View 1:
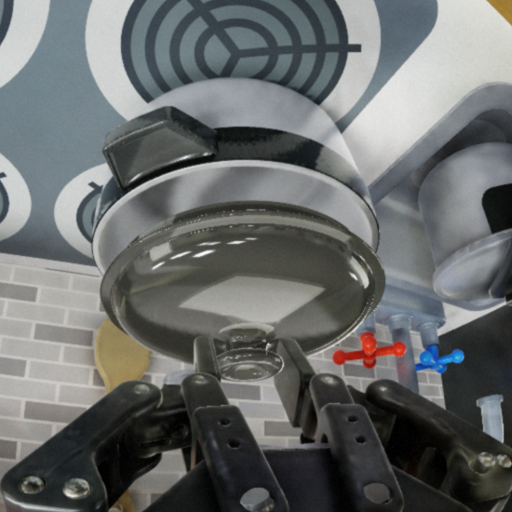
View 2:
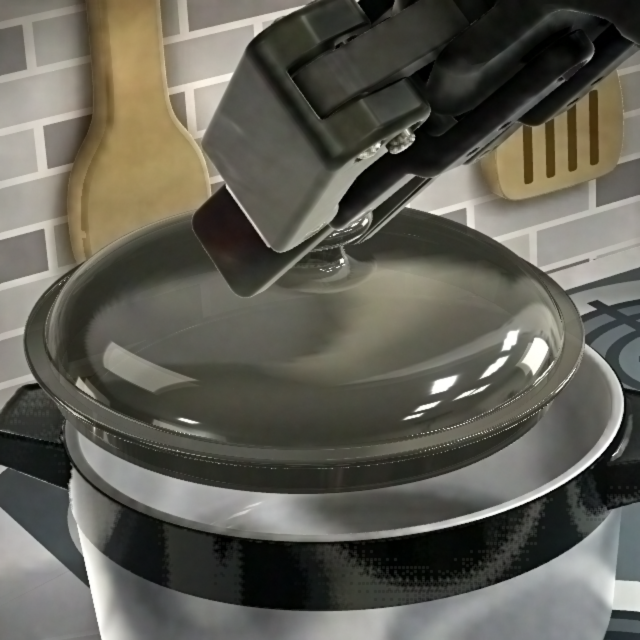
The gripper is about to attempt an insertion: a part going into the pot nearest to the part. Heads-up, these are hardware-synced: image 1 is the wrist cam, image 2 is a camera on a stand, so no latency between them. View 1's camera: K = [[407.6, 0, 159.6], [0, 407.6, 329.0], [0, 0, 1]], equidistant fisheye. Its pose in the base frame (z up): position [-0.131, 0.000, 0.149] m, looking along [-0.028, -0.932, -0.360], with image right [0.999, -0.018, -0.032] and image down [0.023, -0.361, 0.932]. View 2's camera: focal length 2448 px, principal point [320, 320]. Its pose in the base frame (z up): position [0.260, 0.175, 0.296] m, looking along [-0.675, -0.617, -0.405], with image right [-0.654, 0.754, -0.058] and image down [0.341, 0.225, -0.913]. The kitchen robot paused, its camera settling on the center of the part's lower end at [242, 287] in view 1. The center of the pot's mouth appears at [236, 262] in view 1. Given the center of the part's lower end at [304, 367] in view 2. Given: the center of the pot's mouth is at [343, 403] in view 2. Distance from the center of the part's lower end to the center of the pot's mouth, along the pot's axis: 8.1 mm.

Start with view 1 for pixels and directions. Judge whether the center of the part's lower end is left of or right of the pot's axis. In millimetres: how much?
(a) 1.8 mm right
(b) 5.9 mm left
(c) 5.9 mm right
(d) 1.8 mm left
a

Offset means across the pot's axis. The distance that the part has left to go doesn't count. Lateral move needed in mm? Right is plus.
-1.8 mm

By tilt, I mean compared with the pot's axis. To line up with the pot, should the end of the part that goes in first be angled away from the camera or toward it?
toward

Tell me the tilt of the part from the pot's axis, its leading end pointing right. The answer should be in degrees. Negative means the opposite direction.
-0.5

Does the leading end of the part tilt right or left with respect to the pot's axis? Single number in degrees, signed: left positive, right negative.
0.5

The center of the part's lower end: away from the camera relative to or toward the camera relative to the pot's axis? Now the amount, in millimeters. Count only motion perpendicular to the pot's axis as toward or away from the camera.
away, 8.4 mm
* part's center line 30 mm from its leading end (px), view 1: [246, 350]
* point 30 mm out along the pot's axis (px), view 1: [240, 327]
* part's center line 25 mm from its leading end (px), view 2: [304, 264]
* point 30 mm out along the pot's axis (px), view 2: [335, 278]
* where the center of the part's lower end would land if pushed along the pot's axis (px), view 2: [306, 400]
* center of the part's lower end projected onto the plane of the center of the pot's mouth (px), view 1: [241, 271]

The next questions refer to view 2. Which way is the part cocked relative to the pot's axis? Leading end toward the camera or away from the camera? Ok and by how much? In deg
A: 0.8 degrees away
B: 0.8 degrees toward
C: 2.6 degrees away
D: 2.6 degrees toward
C

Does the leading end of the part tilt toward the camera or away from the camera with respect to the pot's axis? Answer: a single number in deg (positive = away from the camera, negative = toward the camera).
2.6
